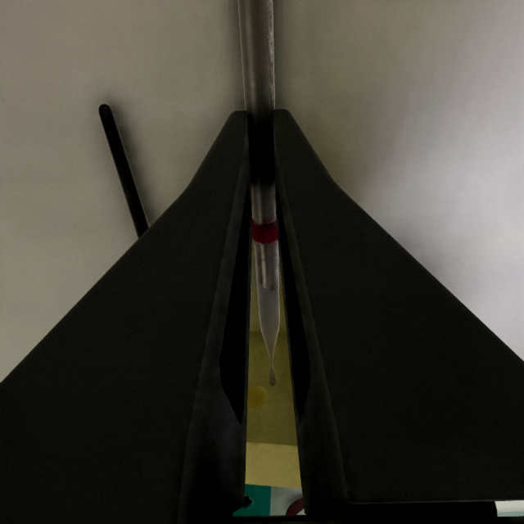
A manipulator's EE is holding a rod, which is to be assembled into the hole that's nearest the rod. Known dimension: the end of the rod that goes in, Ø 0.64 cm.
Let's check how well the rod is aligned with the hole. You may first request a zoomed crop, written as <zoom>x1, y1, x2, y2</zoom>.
<zoom>200, 310, 310, 420</zoom>
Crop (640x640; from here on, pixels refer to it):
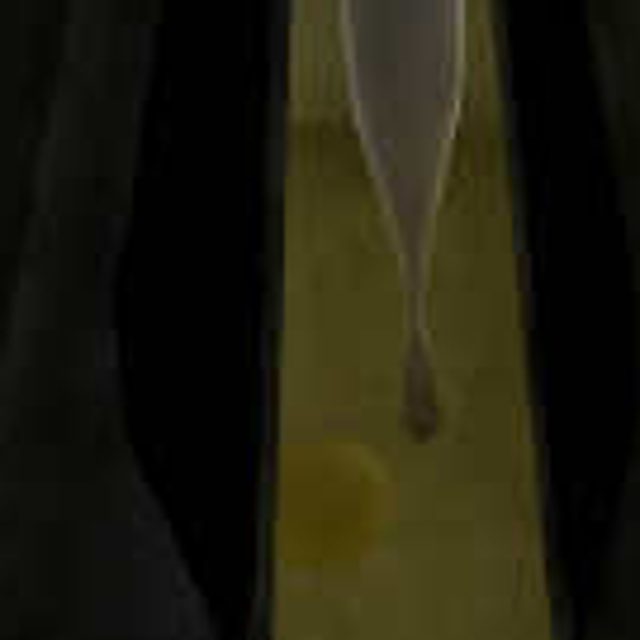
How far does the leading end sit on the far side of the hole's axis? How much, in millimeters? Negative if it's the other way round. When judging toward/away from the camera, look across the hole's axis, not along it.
2.6
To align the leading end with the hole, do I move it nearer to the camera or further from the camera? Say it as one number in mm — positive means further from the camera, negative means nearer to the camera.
-2.6
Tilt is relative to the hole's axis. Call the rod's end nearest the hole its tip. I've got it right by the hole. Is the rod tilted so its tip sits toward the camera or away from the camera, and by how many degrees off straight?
Tip toward the camera, 7°
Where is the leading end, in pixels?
[421, 440]
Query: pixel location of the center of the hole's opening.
[322, 501]
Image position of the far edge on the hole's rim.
[319, 433]
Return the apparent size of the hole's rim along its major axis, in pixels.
145
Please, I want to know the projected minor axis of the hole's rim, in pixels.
136
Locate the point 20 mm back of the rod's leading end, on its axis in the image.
[412, 237]
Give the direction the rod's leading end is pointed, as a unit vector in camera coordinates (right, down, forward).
[0.04, 0.77, 0.64]
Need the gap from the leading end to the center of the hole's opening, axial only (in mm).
2.1
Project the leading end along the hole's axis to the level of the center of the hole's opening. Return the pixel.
[422, 456]
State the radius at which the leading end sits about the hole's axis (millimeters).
7.0
